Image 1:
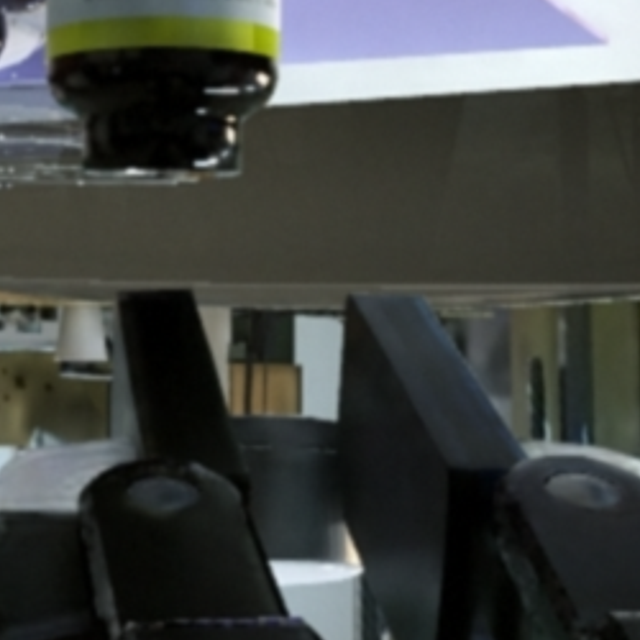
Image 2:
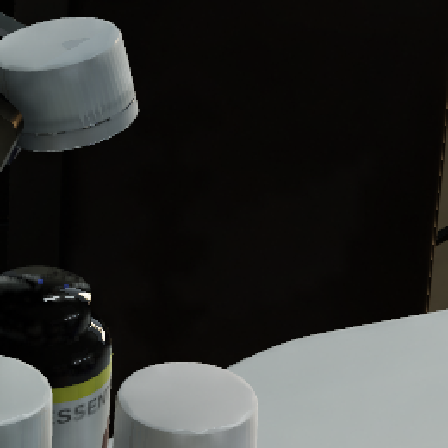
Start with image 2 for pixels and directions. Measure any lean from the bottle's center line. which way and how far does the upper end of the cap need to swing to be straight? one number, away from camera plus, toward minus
-4°
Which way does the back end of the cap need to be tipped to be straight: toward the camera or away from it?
The back end needs to be tipped toward the camera.
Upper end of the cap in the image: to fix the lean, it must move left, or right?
right
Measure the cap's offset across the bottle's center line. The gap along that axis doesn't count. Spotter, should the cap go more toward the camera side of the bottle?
Yes
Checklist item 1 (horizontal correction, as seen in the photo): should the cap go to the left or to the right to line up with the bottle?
Left
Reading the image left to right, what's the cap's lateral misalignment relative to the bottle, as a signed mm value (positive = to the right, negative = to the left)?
+3.9 mm
